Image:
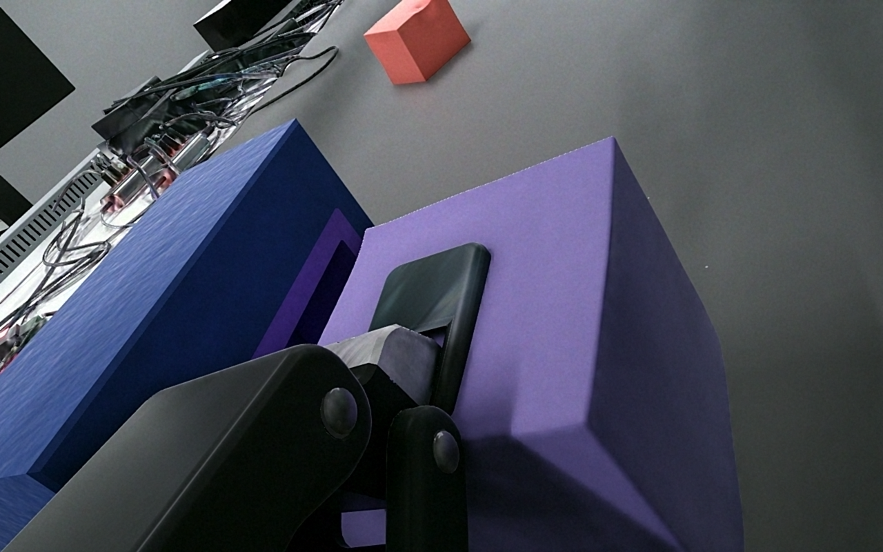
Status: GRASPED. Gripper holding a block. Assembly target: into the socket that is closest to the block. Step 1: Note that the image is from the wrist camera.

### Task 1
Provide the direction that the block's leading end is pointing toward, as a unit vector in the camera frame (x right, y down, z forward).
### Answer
[-0.81, 0.25, 0.52]
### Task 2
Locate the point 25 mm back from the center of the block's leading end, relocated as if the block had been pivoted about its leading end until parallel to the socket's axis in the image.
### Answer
(499, 400)
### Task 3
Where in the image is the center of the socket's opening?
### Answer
(370, 423)
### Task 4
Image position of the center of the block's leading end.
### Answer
(398, 416)
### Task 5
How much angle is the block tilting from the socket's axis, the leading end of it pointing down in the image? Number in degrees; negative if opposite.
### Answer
0.9
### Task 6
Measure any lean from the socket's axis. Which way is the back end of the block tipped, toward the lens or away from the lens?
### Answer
Toward the lens
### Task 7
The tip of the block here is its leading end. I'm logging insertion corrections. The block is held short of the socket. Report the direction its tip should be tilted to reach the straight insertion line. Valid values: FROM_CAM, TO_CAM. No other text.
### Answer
TO_CAM
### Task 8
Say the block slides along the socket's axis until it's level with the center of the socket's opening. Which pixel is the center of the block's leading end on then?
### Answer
(368, 421)
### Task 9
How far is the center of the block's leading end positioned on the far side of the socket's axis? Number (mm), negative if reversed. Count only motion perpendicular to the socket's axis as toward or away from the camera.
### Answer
-0.7
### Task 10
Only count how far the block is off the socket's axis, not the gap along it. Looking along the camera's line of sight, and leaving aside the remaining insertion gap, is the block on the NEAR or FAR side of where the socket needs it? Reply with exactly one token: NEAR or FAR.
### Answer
NEAR
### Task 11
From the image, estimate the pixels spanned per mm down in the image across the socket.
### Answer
4.5
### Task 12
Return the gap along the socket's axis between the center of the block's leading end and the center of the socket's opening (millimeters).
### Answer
8.6
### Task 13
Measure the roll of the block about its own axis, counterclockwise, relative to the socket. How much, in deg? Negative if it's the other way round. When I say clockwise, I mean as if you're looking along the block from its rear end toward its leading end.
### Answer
1.4
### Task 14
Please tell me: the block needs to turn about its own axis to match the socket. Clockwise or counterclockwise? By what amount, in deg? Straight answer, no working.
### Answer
1.4° clockwise
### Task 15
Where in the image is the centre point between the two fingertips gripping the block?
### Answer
(522, 347)
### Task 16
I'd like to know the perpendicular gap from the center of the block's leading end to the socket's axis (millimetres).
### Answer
0.9
